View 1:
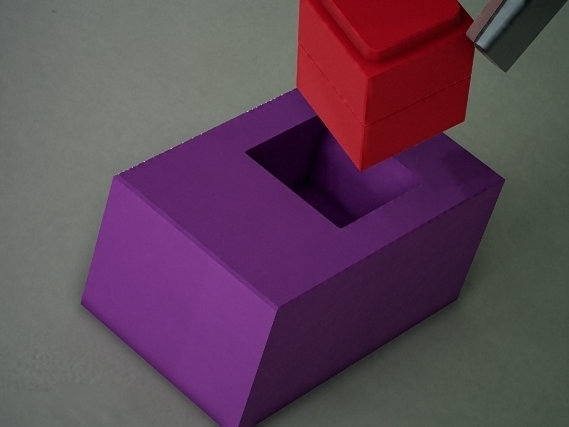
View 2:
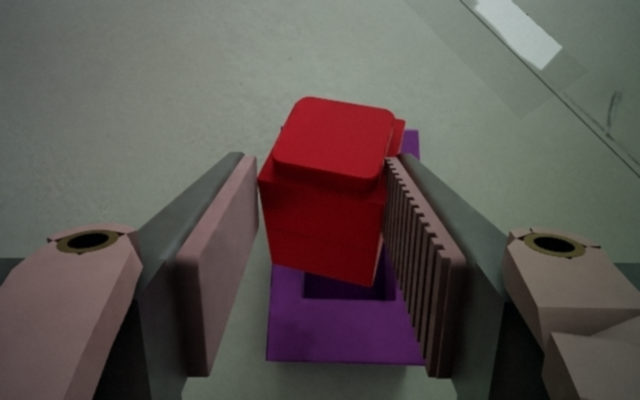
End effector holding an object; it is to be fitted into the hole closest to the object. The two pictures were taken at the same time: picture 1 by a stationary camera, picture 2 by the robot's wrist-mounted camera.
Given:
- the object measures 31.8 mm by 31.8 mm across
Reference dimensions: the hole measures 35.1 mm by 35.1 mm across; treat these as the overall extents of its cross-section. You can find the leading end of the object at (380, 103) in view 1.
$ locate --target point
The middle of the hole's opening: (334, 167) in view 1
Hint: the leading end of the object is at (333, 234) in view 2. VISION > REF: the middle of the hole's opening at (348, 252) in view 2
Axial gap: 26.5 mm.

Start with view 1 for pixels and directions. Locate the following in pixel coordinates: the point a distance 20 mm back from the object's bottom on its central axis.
(384, 54)
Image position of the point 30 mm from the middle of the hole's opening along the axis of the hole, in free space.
(364, 79)
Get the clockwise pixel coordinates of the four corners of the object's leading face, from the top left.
(294, 85), (398, 36), (465, 121), (360, 172)
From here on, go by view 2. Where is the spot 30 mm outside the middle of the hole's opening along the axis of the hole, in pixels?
(354, 230)
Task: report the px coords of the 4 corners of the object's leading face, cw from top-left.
(301, 189), (390, 207), (371, 288), (271, 263)
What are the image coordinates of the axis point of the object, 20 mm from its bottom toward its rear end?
(334, 194)
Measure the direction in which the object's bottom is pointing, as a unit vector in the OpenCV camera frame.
[0.01, 0.64, 0.77]
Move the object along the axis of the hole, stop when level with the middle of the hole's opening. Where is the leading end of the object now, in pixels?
(331, 253)
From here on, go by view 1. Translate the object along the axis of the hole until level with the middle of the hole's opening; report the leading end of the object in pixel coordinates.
(353, 180)
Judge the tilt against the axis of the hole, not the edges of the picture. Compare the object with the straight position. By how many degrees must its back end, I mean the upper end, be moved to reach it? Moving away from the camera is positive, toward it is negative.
+18.0°
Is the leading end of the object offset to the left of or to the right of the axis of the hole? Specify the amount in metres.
0.0057 m right
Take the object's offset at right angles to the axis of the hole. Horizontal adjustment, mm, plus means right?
-5.7 mm
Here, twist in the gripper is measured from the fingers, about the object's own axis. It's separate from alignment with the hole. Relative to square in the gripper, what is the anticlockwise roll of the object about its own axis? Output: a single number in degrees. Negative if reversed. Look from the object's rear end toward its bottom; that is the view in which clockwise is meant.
-15.7
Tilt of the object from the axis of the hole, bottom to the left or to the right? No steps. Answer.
Right
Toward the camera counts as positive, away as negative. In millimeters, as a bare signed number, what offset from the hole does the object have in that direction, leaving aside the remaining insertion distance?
2.9
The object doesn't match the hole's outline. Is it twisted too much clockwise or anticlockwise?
clockwise
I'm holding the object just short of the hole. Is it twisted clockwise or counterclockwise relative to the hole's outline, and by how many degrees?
Clockwise, 14.2 degrees.
